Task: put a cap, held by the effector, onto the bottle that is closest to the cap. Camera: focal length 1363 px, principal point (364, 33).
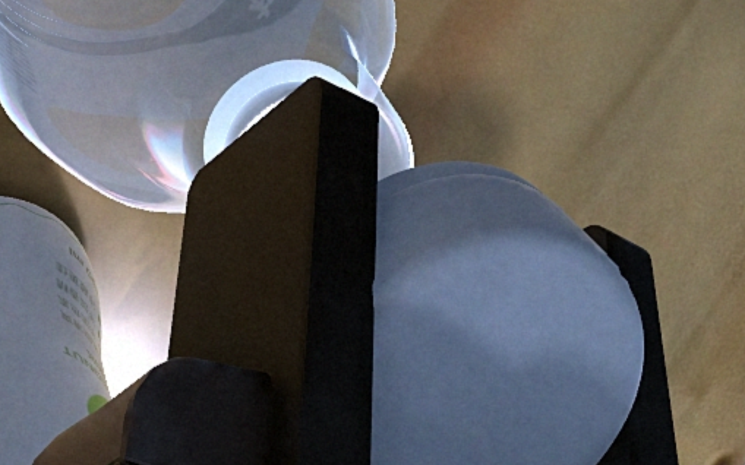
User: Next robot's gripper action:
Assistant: Move the cap 2.4 mm down in the image. Then push it straight on.
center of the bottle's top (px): (316, 179)
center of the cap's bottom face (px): (430, 308)
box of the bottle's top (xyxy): [212, 80, 414, 275]
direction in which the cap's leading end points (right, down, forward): [-0.33, -0.29, 0.90]
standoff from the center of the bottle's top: 35.2 mm
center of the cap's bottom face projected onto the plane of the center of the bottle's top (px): (319, 160)
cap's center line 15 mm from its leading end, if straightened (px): (496, 395)
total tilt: 1.0 deg
